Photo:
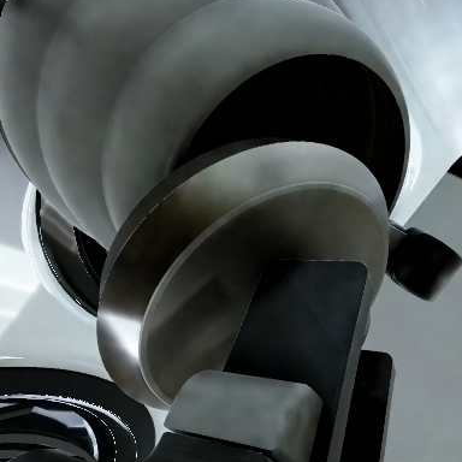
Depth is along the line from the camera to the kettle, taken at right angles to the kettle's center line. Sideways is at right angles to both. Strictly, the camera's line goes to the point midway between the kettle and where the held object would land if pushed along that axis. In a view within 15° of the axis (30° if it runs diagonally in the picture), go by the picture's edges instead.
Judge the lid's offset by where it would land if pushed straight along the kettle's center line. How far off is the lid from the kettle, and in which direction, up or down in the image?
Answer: 25.7 mm down
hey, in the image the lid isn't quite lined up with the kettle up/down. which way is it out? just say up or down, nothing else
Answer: down
